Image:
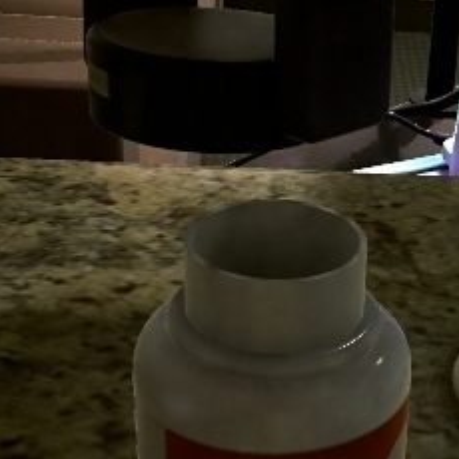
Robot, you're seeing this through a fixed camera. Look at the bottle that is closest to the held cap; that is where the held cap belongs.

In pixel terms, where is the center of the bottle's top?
(276, 238)
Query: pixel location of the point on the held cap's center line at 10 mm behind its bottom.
(213, 58)
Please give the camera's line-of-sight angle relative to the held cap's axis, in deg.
73°
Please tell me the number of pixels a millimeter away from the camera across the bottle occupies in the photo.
2.7
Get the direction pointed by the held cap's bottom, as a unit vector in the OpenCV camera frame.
[-0.10, 0.89, 0.44]
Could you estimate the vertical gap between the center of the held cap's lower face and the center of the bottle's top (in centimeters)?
1.93 cm
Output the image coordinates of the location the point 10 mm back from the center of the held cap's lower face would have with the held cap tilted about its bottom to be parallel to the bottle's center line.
(212, 60)
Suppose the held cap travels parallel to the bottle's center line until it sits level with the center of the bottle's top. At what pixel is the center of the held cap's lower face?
(215, 218)
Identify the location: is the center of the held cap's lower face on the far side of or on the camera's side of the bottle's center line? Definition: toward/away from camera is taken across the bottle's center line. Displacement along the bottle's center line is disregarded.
Far side
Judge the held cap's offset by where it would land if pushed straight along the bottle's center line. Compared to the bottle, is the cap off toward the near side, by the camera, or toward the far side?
Toward the far side, 7.1 mm.
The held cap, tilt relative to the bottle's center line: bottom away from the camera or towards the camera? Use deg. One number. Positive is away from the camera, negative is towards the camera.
-5
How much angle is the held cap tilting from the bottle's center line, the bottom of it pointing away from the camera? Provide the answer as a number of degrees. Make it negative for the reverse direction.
-5
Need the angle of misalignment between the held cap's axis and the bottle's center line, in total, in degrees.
5°
